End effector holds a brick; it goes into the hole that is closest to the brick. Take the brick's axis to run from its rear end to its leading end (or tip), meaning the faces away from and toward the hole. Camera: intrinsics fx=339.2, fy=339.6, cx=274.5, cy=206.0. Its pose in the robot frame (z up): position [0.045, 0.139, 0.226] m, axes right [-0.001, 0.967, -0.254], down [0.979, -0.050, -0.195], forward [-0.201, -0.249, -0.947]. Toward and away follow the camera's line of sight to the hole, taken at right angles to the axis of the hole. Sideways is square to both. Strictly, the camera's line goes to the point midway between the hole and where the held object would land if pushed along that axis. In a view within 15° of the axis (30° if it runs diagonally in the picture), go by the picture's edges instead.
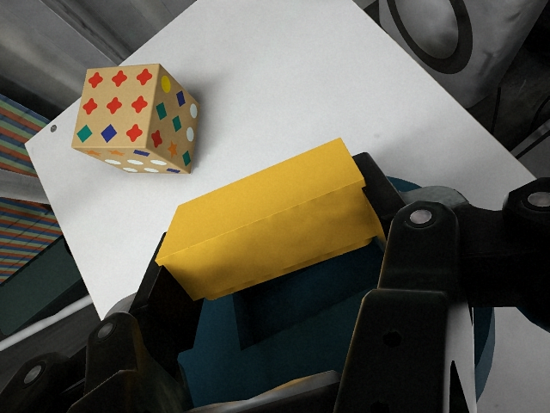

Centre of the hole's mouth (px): (307, 278)
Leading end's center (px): (283, 248)
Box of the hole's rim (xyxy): [230, 215, 404, 351]
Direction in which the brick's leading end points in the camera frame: [0.41, 0.78, 0.48]
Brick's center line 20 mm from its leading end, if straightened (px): (258, 209)
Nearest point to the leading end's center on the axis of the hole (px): (284, 243)
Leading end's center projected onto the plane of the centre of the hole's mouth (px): (306, 283)

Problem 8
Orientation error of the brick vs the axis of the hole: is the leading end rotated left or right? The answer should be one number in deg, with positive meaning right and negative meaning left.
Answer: -4

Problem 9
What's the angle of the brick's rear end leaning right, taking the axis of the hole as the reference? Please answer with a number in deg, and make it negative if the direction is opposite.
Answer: 4

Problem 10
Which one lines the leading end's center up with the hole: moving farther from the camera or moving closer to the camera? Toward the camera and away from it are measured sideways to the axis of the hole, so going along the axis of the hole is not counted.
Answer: Farther

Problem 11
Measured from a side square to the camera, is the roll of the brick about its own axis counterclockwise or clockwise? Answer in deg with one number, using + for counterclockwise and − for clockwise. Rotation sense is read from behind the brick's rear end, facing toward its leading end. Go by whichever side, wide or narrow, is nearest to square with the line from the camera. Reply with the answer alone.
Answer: -15

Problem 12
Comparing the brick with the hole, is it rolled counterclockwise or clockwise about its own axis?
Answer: Clockwise

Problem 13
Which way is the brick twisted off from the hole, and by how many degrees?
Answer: Clockwise, 8°

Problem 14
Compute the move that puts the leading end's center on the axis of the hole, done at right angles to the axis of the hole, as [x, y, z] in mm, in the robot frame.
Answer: [-2.0, -0.1, -1.4]

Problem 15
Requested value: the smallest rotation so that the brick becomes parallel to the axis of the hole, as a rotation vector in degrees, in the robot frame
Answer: [-2, 8, 1]

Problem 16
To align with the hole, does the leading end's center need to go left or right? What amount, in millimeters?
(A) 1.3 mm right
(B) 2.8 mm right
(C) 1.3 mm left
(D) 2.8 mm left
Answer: A

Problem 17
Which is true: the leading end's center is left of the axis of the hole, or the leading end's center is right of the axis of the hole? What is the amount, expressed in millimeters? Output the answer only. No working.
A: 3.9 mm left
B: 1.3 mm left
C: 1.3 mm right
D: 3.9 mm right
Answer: B

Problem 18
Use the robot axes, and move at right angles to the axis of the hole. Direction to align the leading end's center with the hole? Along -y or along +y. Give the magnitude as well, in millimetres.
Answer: -y, 0.1 mm

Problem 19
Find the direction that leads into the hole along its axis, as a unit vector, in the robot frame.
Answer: [0.55, 0.23, -0.80]

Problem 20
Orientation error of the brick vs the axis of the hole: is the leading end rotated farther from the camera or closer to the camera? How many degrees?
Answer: Closer, 7°

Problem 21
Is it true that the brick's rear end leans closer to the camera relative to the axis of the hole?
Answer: No
